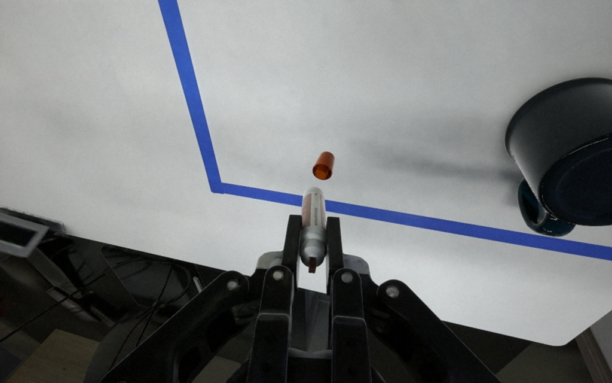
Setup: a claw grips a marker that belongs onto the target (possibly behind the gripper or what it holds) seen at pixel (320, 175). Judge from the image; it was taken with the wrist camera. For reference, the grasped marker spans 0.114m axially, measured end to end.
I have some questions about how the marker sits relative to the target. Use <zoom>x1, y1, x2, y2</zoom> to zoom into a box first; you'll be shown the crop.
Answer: <zoom>250, 150, 350, 250</zoom>
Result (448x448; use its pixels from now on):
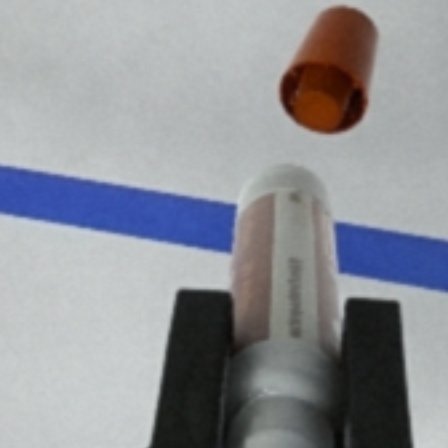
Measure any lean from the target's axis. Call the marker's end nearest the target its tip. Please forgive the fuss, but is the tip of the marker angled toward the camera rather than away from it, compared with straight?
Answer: No
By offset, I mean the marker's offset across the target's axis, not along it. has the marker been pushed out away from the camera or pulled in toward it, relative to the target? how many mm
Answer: pushed out away from the camera, 3.5 mm
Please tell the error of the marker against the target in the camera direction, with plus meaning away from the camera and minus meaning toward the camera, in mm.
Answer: +3.5 mm
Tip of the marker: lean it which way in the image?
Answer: Right
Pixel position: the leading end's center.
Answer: (285, 209)
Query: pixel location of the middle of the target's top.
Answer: (316, 113)
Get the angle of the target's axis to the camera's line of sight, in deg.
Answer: 39°
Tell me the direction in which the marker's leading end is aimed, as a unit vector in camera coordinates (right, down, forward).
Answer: [0.03, -0.28, 0.96]
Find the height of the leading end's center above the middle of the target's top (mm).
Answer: 25.2 mm
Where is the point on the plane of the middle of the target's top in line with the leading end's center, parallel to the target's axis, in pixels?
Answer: (314, 127)
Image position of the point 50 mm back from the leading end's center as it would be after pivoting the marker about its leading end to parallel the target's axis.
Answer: (210, 416)
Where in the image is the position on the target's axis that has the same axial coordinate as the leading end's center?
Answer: (287, 195)
